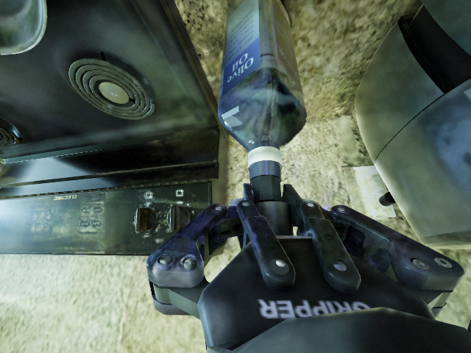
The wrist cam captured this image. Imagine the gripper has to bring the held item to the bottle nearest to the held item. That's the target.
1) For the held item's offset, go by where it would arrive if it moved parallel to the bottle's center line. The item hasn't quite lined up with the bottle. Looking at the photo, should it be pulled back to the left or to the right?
It should be pulled back to the left.
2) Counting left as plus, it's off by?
-3 mm
